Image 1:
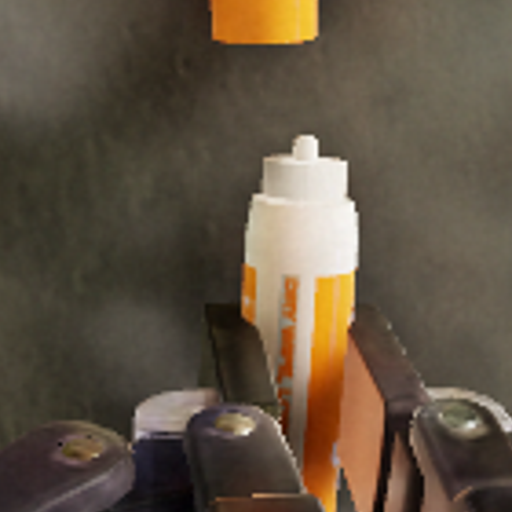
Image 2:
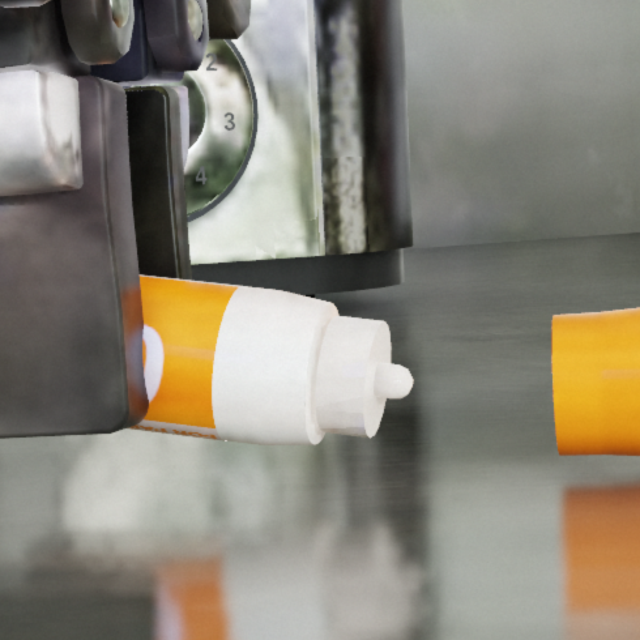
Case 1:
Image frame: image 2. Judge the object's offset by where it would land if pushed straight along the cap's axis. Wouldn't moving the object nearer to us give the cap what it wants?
No

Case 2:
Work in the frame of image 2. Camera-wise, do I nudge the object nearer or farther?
farther

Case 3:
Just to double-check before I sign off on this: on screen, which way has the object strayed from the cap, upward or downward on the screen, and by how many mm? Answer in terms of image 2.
Upward, 0.7 mm

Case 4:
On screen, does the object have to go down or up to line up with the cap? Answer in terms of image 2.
Down

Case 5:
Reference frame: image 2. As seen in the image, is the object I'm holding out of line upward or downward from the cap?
upward

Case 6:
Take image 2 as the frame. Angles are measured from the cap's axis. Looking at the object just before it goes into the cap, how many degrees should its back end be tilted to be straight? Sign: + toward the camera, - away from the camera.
+4°

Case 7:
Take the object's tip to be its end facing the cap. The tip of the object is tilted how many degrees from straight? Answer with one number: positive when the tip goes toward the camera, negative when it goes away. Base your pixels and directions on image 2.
+4°

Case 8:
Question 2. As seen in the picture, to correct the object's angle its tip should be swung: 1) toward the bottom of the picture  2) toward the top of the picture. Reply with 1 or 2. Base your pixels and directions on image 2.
2
